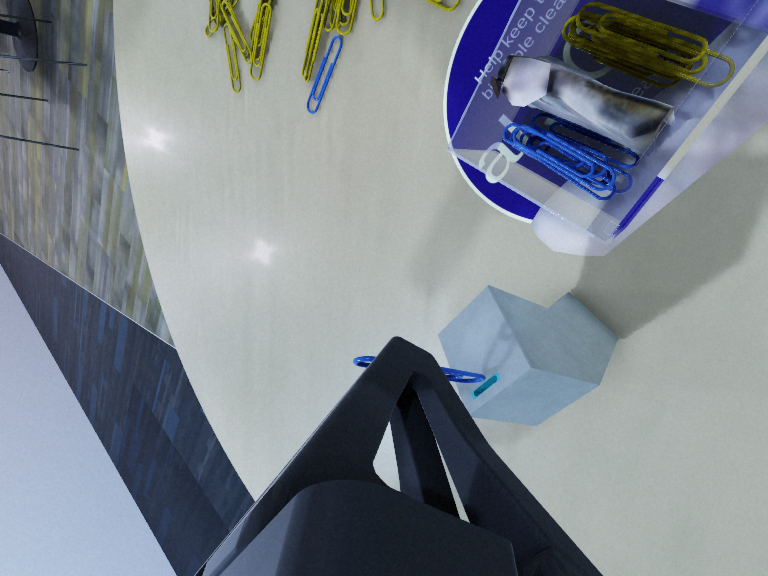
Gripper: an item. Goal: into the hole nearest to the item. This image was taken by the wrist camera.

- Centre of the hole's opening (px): (485, 386)
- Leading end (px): (480, 380)
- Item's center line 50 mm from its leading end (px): (357, 359)
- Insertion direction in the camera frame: [0.82, 0.26, 0.51]
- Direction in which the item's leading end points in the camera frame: [0.82, 0.24, 0.52]
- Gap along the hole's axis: 2.0 mm
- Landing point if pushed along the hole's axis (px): (484, 380)
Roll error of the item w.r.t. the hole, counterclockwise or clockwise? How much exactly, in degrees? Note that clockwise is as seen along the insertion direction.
Clockwise, 24°
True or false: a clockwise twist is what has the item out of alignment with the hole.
True
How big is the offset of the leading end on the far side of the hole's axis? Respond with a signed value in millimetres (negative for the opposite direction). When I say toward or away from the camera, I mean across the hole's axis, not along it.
0.8
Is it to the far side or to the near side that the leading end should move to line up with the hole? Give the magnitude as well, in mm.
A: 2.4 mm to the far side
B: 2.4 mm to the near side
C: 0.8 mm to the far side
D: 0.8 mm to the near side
D
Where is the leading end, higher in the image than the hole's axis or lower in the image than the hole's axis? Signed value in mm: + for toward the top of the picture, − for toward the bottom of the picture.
1.7
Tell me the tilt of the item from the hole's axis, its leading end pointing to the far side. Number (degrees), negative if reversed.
1
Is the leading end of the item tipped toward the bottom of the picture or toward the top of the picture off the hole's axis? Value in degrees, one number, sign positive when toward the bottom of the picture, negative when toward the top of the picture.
-2
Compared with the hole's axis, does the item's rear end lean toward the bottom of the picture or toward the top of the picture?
Down
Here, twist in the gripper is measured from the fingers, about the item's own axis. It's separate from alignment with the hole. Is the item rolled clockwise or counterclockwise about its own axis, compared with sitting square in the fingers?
Clockwise
